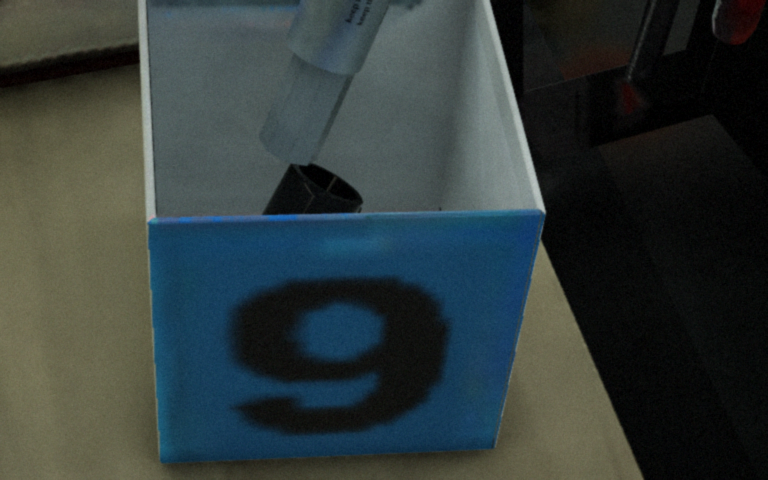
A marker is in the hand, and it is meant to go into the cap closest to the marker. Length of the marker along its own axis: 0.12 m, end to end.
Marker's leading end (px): x=288, y=147
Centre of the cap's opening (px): x=327, y=181
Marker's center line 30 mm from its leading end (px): x=329, y=50
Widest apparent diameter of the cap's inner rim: 66 px
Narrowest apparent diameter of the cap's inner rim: 17 px
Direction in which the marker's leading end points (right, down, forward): [-0.38, 0.79, 0.48]
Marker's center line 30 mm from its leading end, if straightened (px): x=344, y=49
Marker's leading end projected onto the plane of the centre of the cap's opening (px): x=279, y=162

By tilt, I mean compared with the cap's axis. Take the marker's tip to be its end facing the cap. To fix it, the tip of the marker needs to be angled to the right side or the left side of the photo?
It needs to be angled to the left side.

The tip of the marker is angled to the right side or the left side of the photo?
It is angled to the right side.

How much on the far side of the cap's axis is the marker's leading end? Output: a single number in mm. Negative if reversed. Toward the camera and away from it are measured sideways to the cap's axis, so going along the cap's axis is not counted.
-8

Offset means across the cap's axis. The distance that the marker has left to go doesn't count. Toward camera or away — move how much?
8 mm away from the camera.

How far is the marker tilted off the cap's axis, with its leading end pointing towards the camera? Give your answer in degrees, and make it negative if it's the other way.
-13
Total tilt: 14 deg
